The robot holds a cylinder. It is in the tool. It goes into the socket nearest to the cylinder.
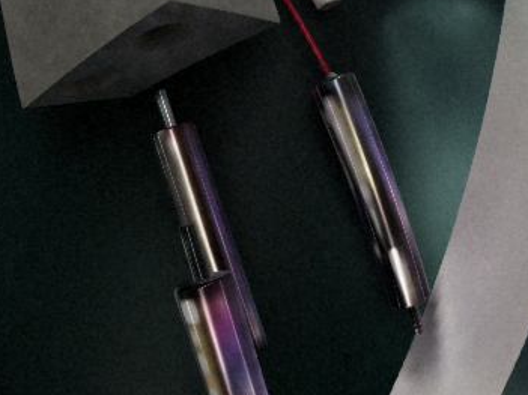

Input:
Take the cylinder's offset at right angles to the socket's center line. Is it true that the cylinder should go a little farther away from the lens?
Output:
No

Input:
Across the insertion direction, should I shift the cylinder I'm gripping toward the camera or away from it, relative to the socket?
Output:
I should shift it toward the camera.

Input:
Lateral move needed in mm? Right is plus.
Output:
5.4 mm

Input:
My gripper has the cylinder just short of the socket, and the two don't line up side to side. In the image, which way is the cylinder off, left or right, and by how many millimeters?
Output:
Left, 5.4 mm

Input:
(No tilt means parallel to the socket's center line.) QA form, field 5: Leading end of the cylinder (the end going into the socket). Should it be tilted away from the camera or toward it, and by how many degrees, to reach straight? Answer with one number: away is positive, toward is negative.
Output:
-4°

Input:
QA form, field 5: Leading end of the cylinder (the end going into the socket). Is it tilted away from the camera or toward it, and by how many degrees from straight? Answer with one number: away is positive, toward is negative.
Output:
4°

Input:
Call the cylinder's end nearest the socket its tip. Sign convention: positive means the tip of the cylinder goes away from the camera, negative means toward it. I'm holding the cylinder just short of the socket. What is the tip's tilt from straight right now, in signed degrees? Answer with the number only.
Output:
4
